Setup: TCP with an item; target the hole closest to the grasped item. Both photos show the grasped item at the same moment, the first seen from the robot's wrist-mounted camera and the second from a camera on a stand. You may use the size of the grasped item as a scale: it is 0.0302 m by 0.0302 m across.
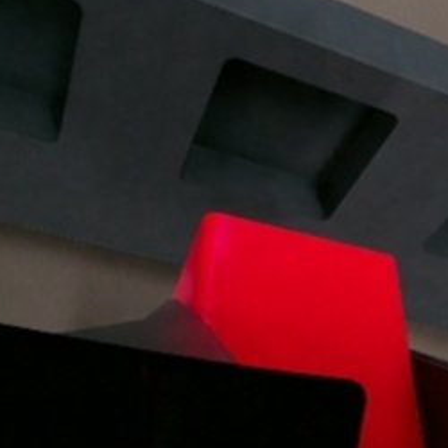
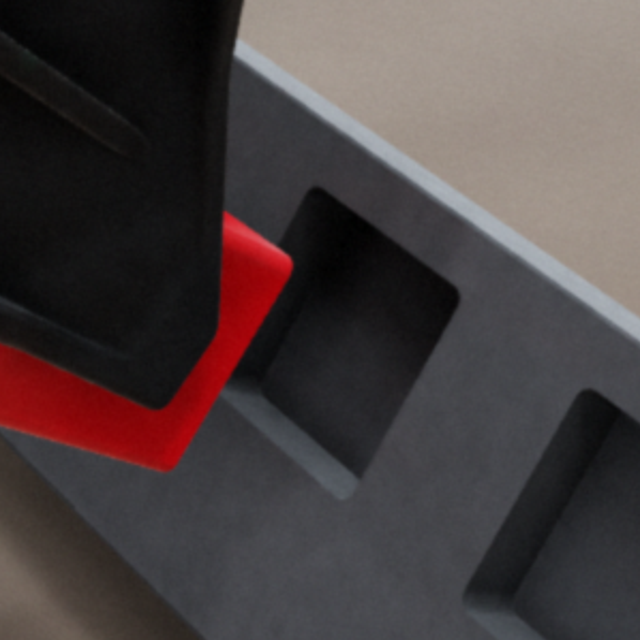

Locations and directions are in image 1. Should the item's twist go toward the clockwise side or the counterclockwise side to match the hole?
clockwise
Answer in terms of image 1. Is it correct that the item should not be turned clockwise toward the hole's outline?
No
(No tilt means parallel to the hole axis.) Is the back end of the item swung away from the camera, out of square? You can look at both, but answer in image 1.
No
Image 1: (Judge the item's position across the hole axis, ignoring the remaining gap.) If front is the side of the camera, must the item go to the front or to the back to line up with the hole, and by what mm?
To the front, 1.8 mm.
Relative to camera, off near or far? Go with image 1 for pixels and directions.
Far
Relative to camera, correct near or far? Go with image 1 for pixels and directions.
Near
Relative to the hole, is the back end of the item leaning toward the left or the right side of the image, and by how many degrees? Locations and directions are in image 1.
Toward the right side, 2 degrees
